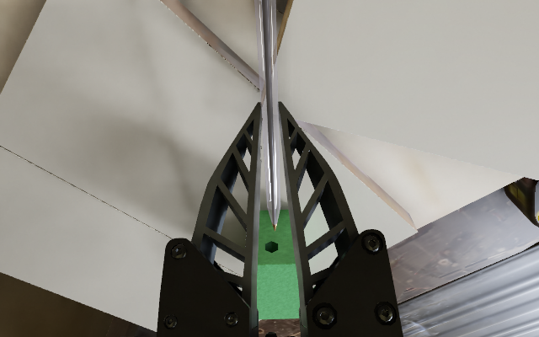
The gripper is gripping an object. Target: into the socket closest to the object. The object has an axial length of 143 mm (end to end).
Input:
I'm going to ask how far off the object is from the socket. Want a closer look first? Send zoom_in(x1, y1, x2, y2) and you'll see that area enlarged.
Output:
zoom_in(210, 200, 310, 300)
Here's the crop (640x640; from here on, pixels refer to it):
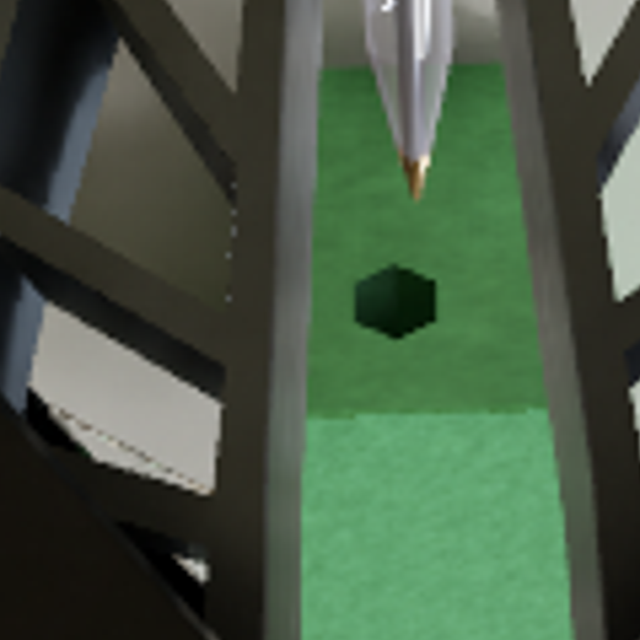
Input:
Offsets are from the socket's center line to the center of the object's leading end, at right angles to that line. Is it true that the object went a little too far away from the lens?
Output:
No
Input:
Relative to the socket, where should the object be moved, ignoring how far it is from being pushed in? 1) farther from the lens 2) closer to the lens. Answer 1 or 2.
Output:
1
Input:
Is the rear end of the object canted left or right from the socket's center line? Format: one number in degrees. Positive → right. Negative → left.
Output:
0
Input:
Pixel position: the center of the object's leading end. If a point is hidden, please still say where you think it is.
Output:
(416, 197)
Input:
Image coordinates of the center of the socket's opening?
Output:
(395, 301)
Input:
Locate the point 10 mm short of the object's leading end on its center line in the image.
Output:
(412, 116)
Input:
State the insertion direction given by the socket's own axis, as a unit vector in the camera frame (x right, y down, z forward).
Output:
[0.04, 0.79, 0.61]
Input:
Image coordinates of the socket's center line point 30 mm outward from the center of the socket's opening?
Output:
(383, 63)
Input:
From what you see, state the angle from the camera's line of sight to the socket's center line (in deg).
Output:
39
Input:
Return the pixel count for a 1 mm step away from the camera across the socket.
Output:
8.9
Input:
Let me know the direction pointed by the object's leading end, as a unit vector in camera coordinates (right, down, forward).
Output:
[0.04, 0.78, 0.62]
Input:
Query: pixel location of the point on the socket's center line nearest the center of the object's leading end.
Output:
(389, 182)
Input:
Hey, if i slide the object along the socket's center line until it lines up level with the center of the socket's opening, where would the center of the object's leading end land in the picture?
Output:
(420, 316)
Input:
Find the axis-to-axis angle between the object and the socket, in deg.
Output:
1
